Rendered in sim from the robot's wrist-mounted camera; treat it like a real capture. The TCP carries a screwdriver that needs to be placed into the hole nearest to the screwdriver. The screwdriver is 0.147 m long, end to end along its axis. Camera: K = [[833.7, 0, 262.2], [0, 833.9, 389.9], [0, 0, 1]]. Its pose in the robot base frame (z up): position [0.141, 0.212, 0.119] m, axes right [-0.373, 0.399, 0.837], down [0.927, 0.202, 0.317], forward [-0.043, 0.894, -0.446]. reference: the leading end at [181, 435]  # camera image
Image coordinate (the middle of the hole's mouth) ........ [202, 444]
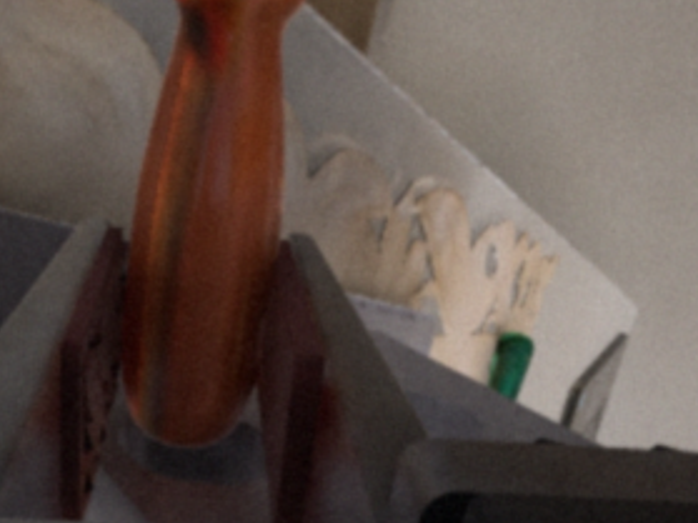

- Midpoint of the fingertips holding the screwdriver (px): [195, 302]
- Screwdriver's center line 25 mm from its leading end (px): [201, 272]
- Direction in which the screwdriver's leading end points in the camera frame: [-0.15, 0.91, 0.39]
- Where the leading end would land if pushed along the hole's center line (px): [181, 437]
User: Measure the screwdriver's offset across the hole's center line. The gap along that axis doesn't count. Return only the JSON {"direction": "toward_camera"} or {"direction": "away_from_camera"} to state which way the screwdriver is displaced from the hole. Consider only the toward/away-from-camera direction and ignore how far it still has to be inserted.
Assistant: {"direction": "away_from_camera"}
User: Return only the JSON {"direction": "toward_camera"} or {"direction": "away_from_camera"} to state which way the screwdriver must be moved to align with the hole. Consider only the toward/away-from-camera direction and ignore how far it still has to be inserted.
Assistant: {"direction": "toward_camera"}
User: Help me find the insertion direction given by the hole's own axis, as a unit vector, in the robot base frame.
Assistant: [0.89, 0.45, 0.00]
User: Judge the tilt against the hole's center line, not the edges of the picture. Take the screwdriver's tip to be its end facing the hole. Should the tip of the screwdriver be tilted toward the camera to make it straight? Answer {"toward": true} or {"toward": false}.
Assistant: {"toward": true}
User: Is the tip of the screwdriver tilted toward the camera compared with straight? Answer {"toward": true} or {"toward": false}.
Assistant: {"toward": false}
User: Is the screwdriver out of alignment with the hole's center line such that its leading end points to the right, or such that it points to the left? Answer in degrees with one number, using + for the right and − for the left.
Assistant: +0.6
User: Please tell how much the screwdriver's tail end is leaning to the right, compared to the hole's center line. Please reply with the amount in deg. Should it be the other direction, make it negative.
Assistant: -0.6
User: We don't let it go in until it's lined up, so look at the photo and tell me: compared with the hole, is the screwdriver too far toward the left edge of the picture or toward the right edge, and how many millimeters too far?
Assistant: Toward the left edge, 3 mm
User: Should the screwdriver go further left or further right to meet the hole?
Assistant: right
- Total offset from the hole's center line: 4 mm
